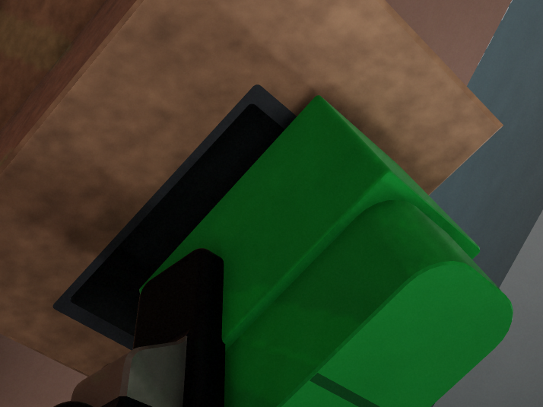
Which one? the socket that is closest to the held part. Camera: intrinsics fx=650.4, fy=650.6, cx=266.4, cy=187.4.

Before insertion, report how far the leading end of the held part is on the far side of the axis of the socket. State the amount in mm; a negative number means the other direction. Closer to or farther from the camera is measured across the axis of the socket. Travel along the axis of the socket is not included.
-3
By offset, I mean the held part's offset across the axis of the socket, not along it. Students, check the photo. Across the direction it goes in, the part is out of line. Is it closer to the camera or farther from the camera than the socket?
Closer
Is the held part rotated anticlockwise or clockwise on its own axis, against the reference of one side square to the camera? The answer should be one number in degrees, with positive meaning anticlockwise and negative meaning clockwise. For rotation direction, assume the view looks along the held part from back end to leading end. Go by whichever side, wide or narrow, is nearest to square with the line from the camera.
23
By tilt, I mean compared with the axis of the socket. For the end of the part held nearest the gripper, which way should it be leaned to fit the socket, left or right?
left
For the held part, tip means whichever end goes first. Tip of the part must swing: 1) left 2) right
2
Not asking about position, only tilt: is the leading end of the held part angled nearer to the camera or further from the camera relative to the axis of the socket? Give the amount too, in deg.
Nearer, 2°
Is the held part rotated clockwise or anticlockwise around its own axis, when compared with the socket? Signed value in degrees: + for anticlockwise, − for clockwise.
0
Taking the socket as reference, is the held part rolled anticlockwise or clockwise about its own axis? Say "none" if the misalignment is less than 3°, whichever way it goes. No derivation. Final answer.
none
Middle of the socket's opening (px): [212, 245]
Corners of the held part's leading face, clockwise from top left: [317, 92], [400, 166], [231, 339], [137, 289]
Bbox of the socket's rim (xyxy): [68, 101, 357, 362]
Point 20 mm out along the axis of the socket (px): [222, 294]
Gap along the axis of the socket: 4 mm
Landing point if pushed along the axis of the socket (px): [267, 218]
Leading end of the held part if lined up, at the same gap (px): [214, 254]
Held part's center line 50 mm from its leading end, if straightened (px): [322, 377]
